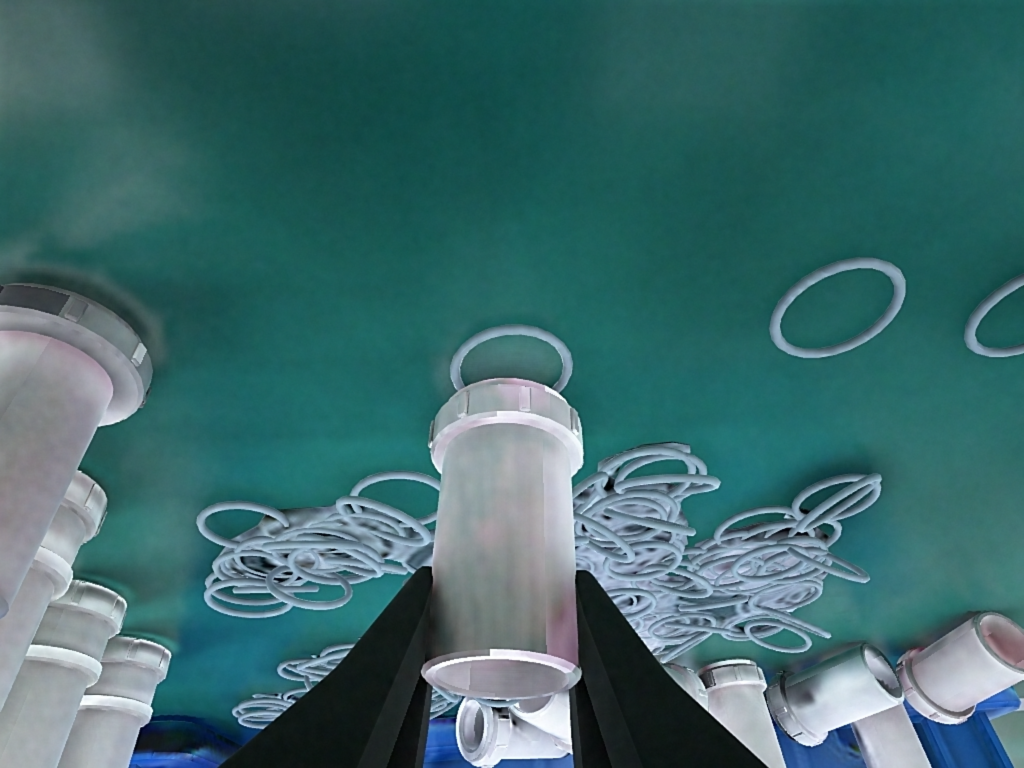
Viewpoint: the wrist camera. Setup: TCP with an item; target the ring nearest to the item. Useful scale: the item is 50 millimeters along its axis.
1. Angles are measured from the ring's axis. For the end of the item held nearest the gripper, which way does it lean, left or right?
left

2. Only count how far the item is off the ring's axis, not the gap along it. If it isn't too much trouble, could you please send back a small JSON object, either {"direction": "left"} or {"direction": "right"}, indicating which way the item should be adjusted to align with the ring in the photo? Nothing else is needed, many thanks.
{"direction": "right"}

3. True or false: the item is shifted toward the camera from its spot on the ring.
False
